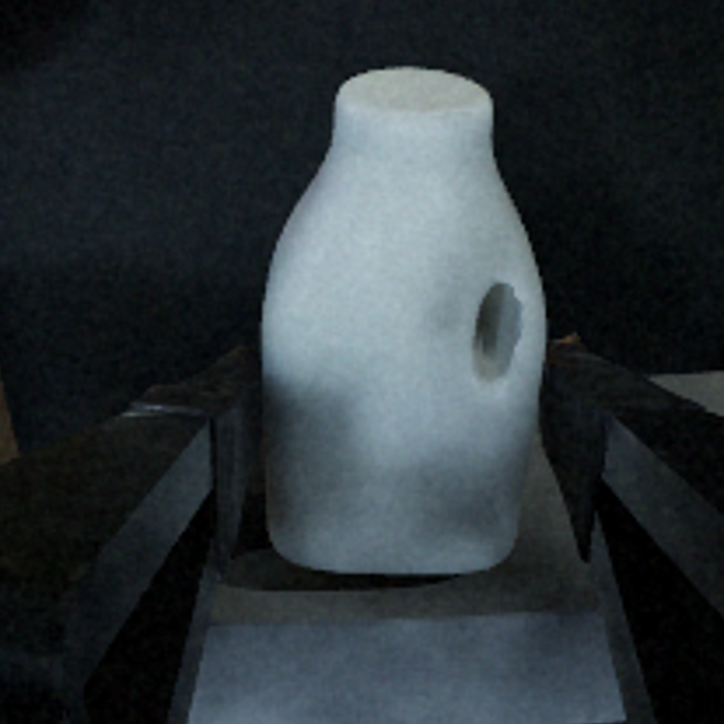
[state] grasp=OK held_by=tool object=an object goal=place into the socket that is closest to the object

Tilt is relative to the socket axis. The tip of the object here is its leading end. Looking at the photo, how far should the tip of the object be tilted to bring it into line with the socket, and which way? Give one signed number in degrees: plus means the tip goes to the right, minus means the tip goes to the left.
3°
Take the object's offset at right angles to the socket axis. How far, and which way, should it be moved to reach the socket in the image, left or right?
8.8 mm left
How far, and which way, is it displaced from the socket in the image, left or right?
8.8 mm right
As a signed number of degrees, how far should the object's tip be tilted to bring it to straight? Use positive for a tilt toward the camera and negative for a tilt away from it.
+15°
